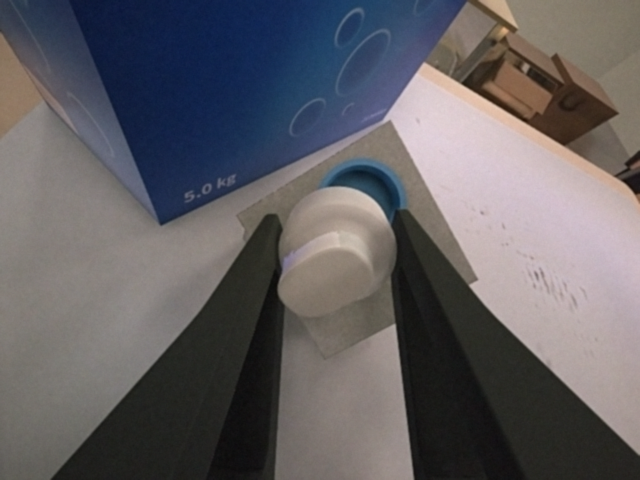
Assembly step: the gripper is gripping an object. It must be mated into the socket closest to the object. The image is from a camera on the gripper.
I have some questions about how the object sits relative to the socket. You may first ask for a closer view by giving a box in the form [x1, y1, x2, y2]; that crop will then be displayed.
[230, 120, 420, 310]
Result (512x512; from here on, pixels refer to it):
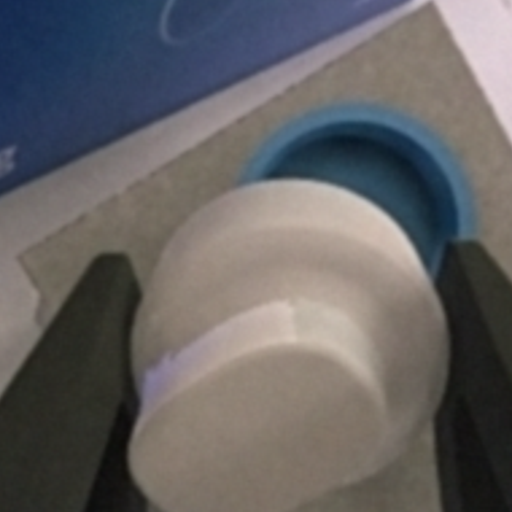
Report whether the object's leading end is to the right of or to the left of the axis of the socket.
left
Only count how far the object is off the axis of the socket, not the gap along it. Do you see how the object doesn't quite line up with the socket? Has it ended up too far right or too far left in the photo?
It's ended up too far left.
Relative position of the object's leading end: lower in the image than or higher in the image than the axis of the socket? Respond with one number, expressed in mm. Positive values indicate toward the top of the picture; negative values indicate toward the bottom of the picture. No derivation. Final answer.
-11.1
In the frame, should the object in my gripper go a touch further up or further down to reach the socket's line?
up
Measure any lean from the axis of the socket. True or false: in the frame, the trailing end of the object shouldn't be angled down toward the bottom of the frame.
True
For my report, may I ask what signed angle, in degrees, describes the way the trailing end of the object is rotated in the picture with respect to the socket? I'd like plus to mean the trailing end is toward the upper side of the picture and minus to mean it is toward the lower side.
-21°
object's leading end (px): (287, 314)
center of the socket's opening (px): (350, 230)
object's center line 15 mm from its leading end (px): (288, 379)
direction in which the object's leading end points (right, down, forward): [0.05, -0.45, 0.89]
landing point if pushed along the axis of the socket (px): (285, 295)
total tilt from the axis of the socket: 21 deg
